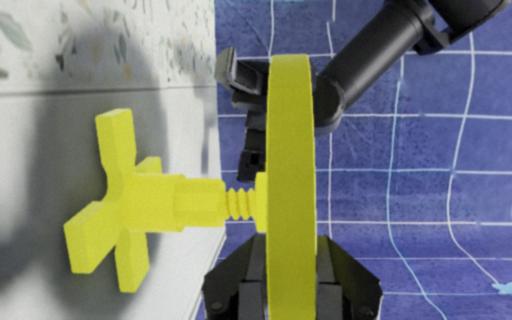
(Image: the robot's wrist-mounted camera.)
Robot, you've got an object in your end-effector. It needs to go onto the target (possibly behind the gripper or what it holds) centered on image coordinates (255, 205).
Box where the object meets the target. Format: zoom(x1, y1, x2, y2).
zoom(240, 140, 340, 240)
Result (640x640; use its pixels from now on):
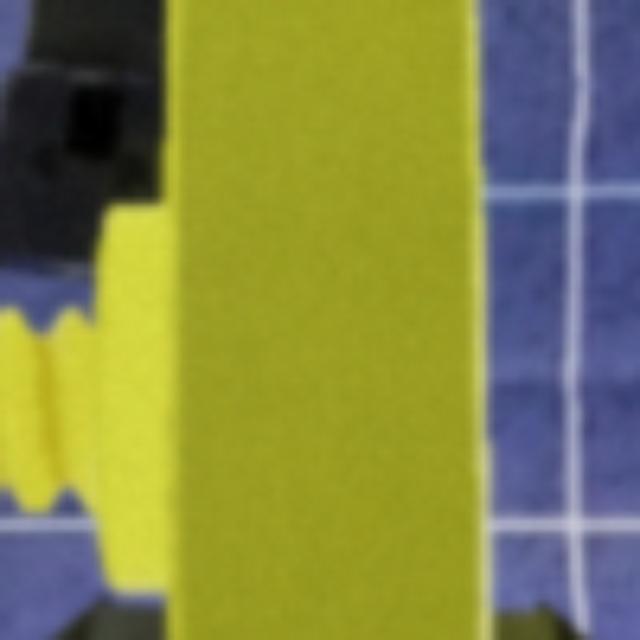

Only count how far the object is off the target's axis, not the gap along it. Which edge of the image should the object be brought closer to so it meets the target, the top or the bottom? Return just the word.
bottom

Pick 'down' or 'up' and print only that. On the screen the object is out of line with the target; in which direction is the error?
up

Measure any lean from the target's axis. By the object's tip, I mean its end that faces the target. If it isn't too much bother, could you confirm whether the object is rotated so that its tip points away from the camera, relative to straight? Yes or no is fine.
Yes

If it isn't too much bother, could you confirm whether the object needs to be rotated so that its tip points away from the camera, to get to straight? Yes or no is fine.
No
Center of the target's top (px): (97, 422)
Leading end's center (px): (112, 396)
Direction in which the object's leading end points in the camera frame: [-1.00, 0.01, 0.10]
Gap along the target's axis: 0.0017 m
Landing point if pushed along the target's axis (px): (96, 395)
